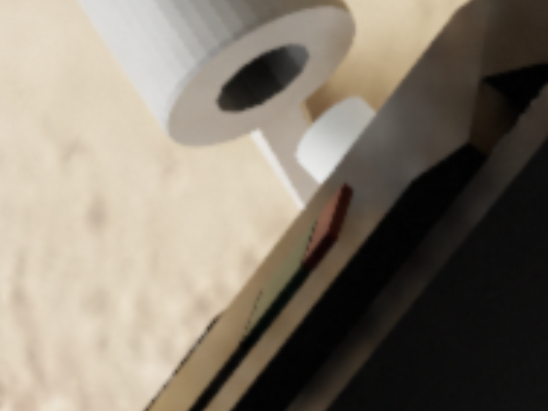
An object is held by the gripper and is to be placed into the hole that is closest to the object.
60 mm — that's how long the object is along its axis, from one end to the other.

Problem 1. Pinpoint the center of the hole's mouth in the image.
(263, 78)
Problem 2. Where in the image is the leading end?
(330, 130)
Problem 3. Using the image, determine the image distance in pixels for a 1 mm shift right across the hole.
11.5
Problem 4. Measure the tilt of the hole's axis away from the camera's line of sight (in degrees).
67°
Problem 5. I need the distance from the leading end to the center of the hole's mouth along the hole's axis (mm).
6 mm
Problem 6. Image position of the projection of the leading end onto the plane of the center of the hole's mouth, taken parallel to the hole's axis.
(296, 80)
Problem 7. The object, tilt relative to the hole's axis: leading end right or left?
left
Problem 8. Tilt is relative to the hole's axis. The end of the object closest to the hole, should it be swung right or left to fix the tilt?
It should be swung right.
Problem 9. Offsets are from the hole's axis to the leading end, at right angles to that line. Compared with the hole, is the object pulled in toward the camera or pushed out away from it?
Pushed out
